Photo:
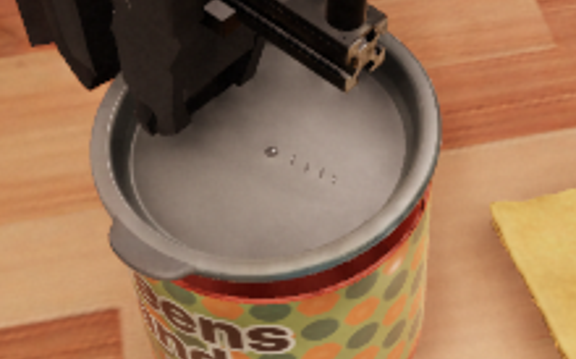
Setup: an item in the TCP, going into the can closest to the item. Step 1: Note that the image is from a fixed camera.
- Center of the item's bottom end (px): [268, 148]
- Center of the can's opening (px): [270, 167]
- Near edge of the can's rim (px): [283, 298]
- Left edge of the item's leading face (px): [124, 167]
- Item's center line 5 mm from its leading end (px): [265, 132]
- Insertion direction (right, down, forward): [0.01, 0.60, 0.80]
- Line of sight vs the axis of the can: 40°
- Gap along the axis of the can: 5.5 mm
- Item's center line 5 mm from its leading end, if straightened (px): [267, 131]
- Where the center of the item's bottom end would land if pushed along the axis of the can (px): [270, 166]
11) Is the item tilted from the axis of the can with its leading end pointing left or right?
Right
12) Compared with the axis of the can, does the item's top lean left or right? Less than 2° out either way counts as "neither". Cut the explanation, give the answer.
Left
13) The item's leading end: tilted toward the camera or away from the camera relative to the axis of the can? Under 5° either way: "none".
none
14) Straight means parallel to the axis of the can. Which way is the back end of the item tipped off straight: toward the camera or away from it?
The back end is tipped toward the camera.
